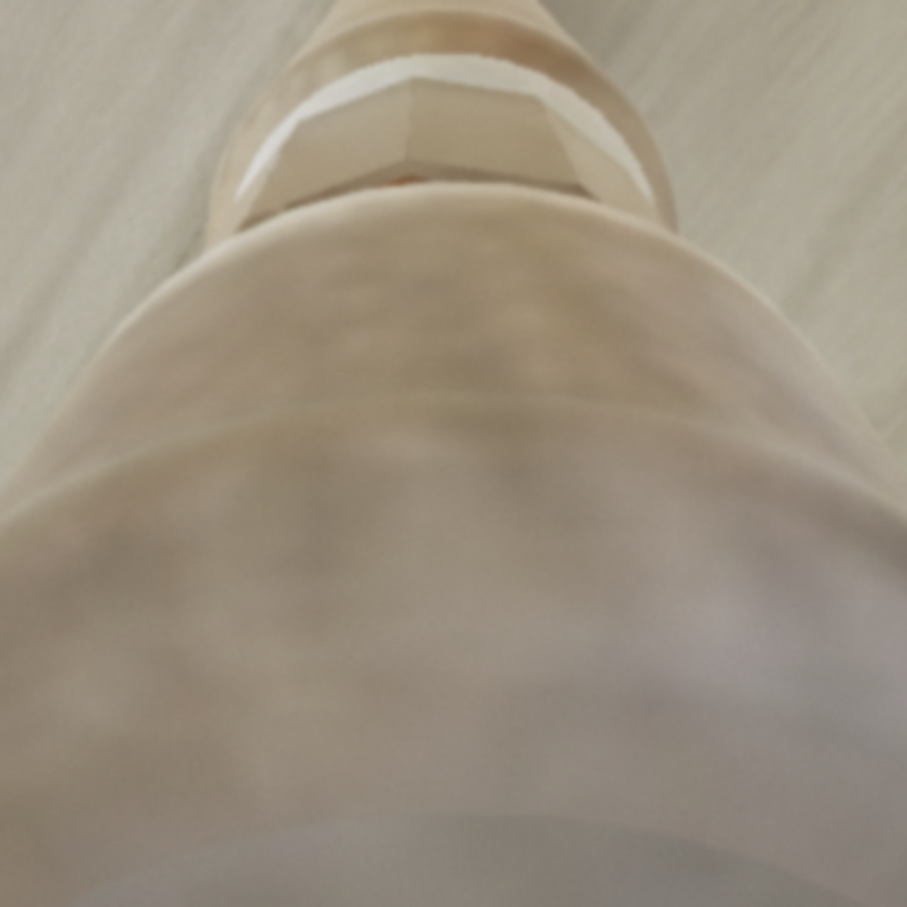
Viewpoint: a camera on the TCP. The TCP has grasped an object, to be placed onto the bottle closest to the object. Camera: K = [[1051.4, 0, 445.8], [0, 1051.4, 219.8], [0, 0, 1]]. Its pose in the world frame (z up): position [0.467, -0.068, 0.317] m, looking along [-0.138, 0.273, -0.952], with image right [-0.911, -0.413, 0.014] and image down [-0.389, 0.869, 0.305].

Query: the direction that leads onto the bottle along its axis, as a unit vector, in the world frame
[0.00, 0.00, -1.00]
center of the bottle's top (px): (441,459)
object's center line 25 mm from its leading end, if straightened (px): (466,860)
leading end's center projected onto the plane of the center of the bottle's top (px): (451,460)
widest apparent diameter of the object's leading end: 831 px
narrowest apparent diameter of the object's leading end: 707 px
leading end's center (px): (455,576)
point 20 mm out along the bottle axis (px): (444,597)
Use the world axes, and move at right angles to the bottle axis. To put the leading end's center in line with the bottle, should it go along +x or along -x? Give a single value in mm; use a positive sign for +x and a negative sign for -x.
0.9
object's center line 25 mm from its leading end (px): (458,860)
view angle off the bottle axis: 31°
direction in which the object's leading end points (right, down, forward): [0.00, -0.30, 0.95]
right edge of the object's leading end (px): (870,568)
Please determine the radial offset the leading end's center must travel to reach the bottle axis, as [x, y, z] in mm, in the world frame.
[0.9, 0.3, 0.0]
